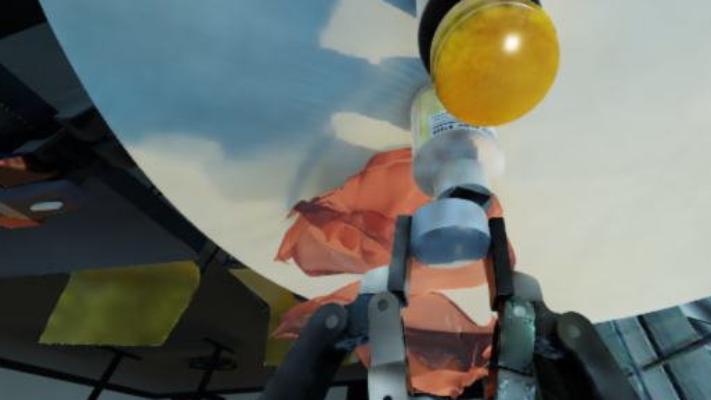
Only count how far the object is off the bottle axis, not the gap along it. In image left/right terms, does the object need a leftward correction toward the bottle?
No

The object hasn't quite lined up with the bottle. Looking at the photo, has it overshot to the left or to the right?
It has overshot to the left.

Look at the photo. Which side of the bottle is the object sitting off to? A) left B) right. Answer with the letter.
A
